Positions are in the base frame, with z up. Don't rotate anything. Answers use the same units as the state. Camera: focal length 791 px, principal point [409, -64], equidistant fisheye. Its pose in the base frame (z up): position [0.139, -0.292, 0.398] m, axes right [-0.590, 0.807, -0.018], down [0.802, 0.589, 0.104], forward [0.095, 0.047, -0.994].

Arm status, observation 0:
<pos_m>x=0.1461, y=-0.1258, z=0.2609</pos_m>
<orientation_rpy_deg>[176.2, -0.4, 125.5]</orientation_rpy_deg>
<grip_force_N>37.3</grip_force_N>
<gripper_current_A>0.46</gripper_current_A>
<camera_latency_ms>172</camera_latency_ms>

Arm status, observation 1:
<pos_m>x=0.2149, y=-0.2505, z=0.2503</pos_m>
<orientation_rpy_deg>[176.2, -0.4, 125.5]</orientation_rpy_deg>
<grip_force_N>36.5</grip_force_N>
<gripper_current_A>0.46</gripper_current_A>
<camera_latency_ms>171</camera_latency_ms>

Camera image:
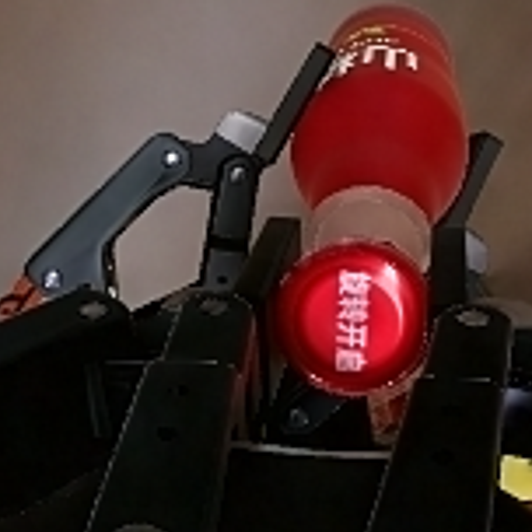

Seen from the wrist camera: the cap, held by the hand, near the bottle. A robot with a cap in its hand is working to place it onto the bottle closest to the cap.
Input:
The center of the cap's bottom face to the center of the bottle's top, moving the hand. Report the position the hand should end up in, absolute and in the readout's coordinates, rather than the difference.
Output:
x=0.2150, y=-0.2503, z=0.2412
